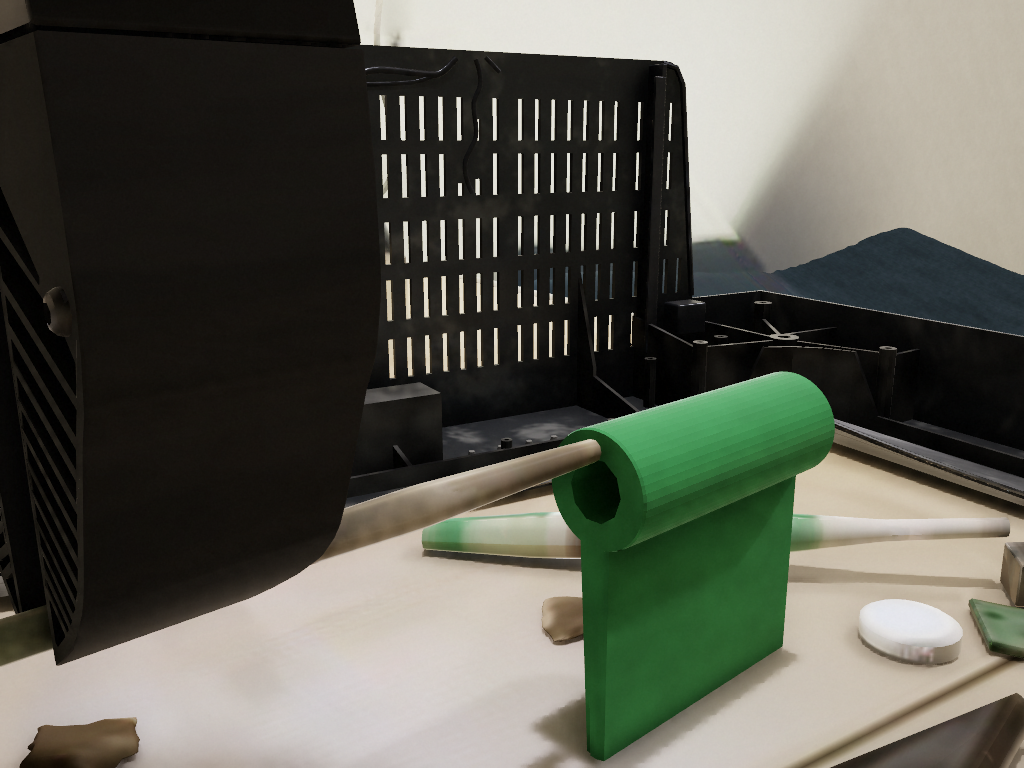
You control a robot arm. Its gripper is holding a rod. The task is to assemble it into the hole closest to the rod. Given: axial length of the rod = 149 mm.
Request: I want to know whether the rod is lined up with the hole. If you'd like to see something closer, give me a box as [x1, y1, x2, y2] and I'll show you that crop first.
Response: [430, 290, 680, 540]
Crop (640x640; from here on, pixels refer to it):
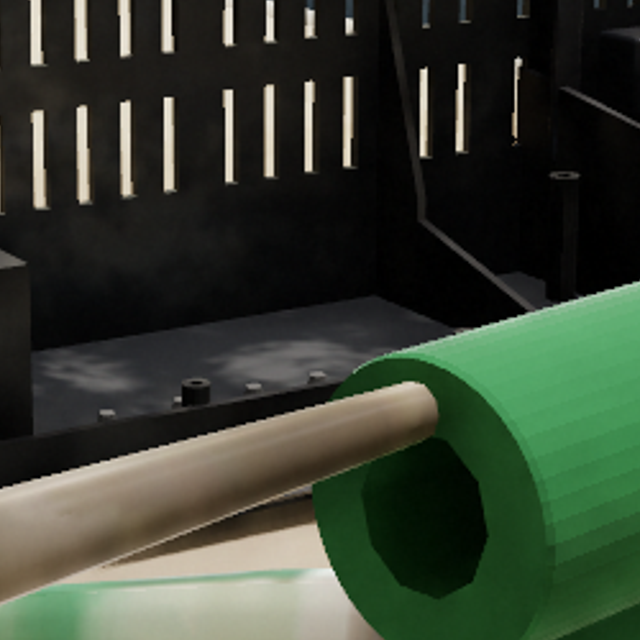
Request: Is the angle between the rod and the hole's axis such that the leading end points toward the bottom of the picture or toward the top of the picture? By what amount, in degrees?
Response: 0 degrees
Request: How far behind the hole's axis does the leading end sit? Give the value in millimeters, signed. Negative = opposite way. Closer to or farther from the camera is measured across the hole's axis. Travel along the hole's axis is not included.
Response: -3.2
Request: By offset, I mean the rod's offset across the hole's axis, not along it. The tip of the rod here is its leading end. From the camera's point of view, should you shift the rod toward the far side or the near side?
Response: The far side
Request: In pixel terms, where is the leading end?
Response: [416, 411]
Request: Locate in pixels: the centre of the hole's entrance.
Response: [423, 514]
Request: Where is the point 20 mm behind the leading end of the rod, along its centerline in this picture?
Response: [193, 483]
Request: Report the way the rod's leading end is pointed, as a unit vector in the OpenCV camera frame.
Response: [0.74, -0.17, 0.65]
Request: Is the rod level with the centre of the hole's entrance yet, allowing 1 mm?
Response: yes
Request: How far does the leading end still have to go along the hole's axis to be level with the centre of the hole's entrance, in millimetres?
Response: 0.5 mm
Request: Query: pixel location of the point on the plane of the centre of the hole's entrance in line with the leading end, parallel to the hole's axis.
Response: [421, 409]
